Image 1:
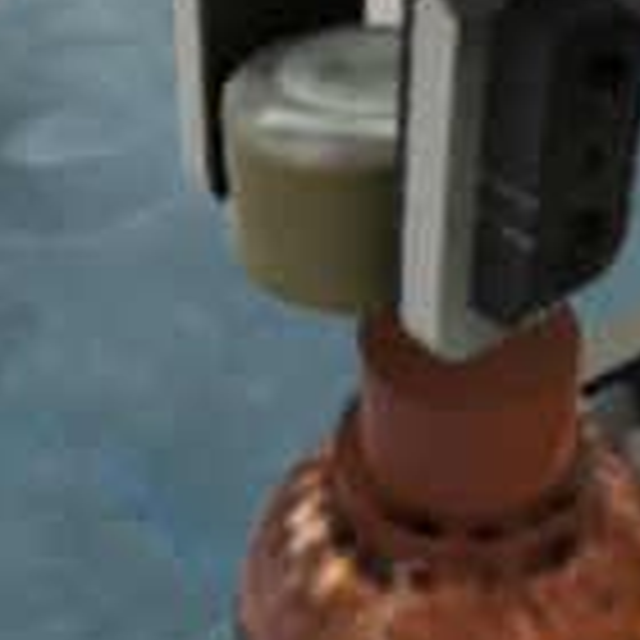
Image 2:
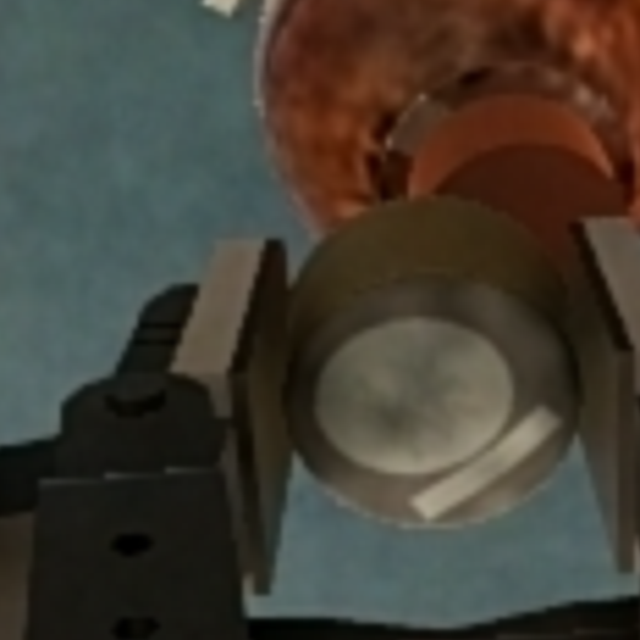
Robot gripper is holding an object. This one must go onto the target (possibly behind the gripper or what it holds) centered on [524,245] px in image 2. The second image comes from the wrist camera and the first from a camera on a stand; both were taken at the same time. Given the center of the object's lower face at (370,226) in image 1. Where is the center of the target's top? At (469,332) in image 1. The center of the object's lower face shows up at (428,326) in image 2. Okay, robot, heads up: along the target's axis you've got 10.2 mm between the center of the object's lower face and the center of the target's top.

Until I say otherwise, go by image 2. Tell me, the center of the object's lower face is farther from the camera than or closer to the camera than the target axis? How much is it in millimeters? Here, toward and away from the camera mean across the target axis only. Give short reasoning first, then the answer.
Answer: Image 2: leading end at (428,326), target at (524,245)
Image 1: leading end at (370,226), target at (469,332)
Let g be the gap along the axis, d the offset away from image 2's camera, and s the offset to the right in image 2
s ≈ -12.2 mm
In image 2 it looks 5.5 mm out along the axis: 0.43 g + 0.9 d + 0.08 s = 5.5
In image 1 it looks 11.3 mm out along the axis: 0.74 g - 0.54 d - 0.4 s = 11.3
Solving: g = 10.3 mm, d = 2.3 mm
So: Farther, 2.3 mm
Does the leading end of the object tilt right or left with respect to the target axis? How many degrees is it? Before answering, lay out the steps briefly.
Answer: Leading end at (428,326)
10 mm back along its center line: (431,371)
If it were straight, that would be at (434,372)
The difference has a component of 2.9 px left
At about 9.88 px/mm, that's 2.9 / 9.88 = 0.3 mm
Its rear end leans asin(0.3 / 10) = 2° that way, so its leading end points right
So: Right, 2°
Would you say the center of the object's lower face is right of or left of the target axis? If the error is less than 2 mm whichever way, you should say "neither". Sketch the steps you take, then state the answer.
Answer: Leading end at (428,326), target at (524,245)
Gap along the axis ≈ 10.2 mm
Pushed straight on, it lands at (423,285)
Its miss has a component of 107.7 px left
Scale that way ≈ 8.81 px/mm
Offset = 107.7 / 8.81 = 12.2 mm
So: Left
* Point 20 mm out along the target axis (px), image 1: (473,185)
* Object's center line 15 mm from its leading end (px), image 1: (365,108)
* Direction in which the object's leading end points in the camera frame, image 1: [-0.07, 0.76, 0.65]
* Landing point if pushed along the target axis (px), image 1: (372,298)
